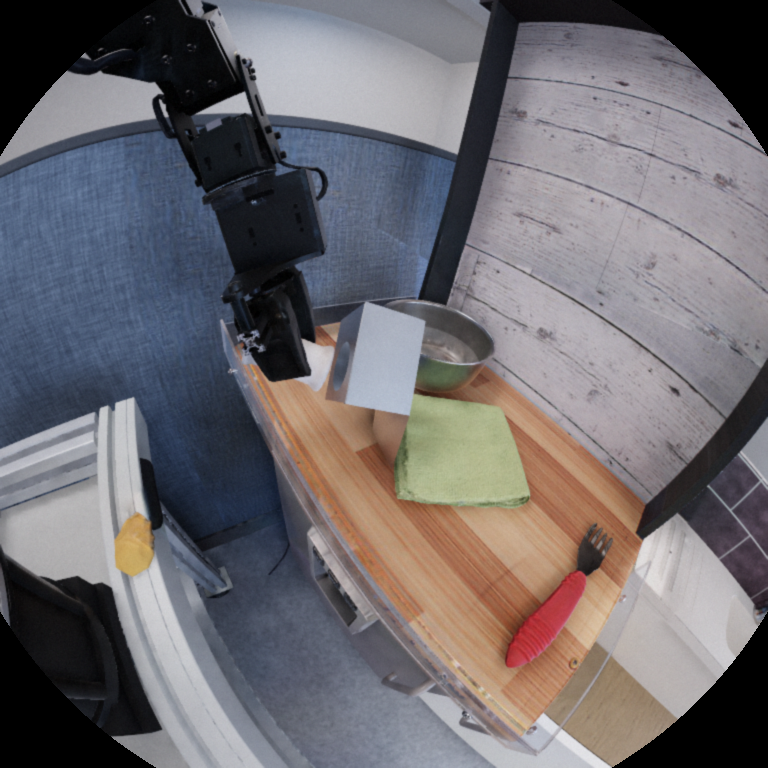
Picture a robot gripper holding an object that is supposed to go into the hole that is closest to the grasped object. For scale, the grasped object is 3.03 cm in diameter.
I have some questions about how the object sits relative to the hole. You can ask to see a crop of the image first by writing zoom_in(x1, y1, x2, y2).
zoom_in(270, 310, 390, 430)
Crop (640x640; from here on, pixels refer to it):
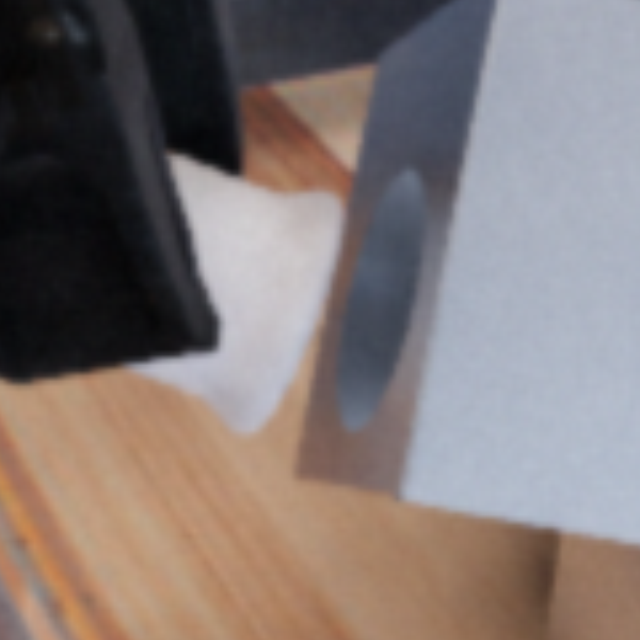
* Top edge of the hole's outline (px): (408, 169)
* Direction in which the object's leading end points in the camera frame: [0.87, 0.34, 0.37]
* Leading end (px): (294, 317)
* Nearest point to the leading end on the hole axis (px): (311, 284)
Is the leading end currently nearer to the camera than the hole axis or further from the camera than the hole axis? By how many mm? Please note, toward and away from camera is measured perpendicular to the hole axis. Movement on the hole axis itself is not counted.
Unclear from this view: somewhere between 3.0 mm nearer and 8.0 mm further. A closer look or another angle would help.
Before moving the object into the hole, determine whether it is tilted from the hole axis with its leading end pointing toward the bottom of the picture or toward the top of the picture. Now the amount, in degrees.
Down, 8.4°
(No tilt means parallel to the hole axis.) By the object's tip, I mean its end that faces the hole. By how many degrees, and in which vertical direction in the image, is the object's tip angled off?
8.4° down
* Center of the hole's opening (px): (378, 299)
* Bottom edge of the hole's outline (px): (349, 430)
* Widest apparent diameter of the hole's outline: 267 px
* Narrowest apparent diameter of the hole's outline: 66 px
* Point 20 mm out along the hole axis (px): (212, 261)
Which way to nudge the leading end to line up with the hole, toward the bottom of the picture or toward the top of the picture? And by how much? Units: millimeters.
Up, 4.1 mm
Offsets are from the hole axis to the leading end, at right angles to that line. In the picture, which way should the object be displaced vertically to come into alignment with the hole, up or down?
Up
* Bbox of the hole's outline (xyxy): [337, 170, 425, 431]
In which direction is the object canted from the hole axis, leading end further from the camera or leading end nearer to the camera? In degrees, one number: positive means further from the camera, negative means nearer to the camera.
-1.2
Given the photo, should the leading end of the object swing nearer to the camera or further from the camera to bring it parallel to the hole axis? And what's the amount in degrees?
Further, 1.2°
